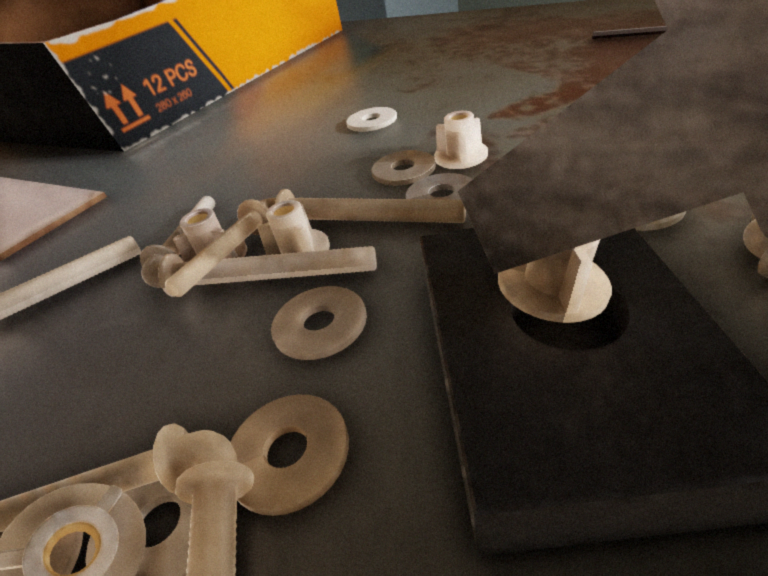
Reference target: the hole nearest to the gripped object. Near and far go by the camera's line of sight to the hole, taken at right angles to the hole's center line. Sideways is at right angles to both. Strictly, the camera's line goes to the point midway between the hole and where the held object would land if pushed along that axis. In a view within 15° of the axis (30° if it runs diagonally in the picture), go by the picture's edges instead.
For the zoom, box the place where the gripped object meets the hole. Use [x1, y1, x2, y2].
[400, 160, 700, 460]
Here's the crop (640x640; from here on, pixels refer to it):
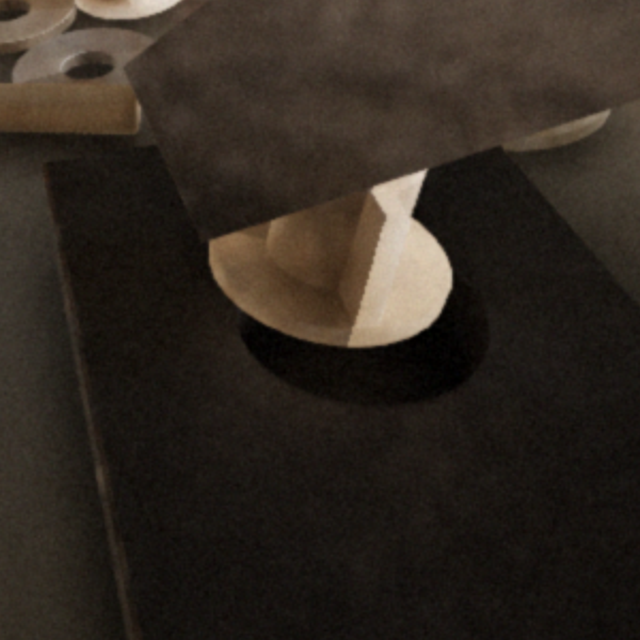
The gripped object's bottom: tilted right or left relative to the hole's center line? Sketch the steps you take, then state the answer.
Bottom at [323, 268]
10 mm back along its center line: [346, 191]
If it were straight, that would be at [331, 192]
The difference has a component of 14.6 px right
At about 10.87 px/mm, that's 14.6 / 10.87 = 1.3 mm
Its back end leans asin(1.3 / 10) = 7° that way, so its bottom points left
Final answer: Left
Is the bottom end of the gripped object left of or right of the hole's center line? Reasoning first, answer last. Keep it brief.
Bottom at [323, 268], hole at [358, 316]
Gap along the axis ≈ 4.1 mm
Pushed straight in, it lands at [320, 297]
Its miss has a component of 39.4 px left
Scale that way ≈ 10.09 px/mm
Offset = 39.4 / 10.09 = 3.9 mm
Final answer: Left
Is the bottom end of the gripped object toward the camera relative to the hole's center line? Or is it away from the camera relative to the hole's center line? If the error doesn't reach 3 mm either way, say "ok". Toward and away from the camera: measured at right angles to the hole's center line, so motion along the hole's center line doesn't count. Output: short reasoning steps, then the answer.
Bottom at [323, 268], hole at [358, 316]
Gap along the axis ≈ 4.1 mm
Pushed straight in, it lands at [320, 297]
Its miss has a component of 14.9 px away from the camera
Scale that way ≈ 6.44 px/mm
Offset = 14.9 / 6.44 = 2.3 mm
Final answer: ok
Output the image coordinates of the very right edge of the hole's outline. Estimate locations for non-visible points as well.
[490, 331]
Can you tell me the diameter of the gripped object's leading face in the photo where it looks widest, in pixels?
241 px
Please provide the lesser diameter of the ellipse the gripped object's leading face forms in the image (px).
142 px
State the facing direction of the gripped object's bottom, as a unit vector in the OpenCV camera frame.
[0.02, 0.75, 0.66]
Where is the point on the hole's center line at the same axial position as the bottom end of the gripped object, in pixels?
[362, 287]
